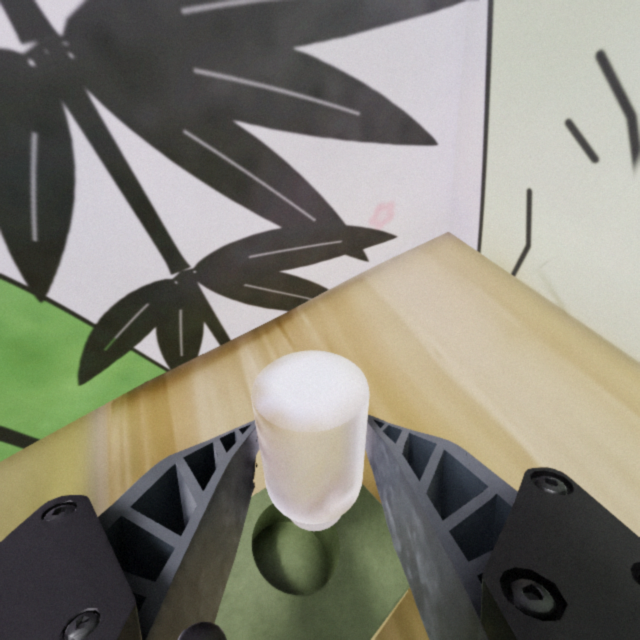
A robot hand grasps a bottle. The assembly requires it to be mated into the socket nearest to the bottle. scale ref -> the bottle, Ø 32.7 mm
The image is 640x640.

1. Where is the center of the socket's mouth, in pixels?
(296, 540)

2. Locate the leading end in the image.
(315, 499)

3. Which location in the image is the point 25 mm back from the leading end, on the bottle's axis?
(313, 455)

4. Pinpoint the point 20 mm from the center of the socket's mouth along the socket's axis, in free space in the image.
(307, 513)

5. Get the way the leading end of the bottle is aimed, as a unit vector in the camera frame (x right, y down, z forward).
[0.02, 0.85, 0.52]

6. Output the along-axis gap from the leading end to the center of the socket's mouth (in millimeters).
32

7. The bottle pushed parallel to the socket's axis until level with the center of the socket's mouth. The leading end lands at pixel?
(296, 544)

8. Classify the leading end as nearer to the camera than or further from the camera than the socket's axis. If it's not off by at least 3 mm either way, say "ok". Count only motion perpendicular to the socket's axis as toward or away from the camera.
ok

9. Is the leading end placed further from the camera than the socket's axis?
No

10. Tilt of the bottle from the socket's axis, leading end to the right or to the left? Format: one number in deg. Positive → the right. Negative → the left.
13.5

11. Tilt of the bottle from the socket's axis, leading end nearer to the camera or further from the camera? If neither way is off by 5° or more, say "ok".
Further

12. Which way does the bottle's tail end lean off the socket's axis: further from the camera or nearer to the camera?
Nearer
